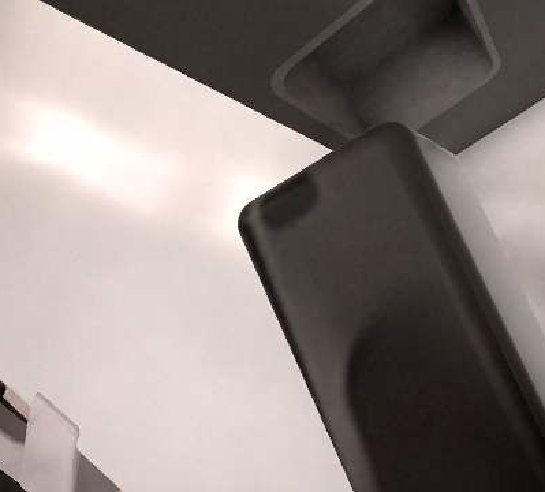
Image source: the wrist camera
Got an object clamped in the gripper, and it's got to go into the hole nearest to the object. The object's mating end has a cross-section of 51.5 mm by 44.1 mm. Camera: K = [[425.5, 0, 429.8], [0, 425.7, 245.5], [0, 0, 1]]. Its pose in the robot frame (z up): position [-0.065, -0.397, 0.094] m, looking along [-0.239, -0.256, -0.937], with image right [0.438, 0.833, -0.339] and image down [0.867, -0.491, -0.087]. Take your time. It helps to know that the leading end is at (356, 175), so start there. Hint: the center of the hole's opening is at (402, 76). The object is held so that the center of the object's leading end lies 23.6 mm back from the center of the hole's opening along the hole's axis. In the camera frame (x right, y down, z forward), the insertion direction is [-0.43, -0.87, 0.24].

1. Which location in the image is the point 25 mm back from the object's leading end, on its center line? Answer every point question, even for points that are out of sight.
(398, 265)

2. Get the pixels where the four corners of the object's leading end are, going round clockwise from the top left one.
(227, 210), (386, 109), (450, 149), (339, 213)

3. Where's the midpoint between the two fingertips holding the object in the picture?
(497, 459)

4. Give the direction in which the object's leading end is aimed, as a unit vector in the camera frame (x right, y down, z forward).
[-0.43, -0.90, 0.07]

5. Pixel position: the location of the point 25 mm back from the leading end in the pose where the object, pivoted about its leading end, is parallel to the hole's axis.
(397, 262)

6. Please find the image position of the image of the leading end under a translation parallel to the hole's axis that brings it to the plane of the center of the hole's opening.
(321, 101)

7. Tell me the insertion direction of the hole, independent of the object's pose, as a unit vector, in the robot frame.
[-1.00, 0.00, 0.00]

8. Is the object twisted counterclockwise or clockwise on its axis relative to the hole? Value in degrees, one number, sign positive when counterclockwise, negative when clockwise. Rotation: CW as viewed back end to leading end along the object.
0

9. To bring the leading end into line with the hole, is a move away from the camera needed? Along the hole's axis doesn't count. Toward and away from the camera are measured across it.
Yes

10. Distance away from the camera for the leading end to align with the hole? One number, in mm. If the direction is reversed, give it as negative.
6.7

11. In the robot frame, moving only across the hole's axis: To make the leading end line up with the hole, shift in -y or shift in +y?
+y

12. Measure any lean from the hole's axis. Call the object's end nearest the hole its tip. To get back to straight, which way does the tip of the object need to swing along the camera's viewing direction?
Away from the camera

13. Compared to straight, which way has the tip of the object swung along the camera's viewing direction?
Toward the camera

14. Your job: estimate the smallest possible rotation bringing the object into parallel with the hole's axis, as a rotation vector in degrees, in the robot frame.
[0, -9, 3]

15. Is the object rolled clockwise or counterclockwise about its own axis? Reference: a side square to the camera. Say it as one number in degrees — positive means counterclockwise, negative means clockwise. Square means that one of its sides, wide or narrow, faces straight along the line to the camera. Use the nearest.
21

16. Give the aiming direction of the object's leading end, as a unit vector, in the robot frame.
[-0.99, 0.06, 0.16]
